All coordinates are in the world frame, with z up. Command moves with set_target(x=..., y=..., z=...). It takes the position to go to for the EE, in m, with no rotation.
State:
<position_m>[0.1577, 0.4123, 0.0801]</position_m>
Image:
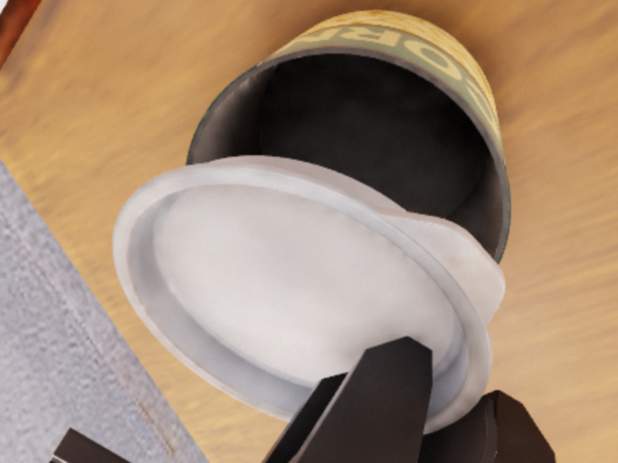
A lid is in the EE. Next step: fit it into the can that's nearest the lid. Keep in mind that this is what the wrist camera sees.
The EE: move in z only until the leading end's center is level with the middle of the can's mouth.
set_target(x=0.1577, y=0.4123, z=0.0625)
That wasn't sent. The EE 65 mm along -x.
set_target(x=0.0927, y=0.4123, z=0.0801)
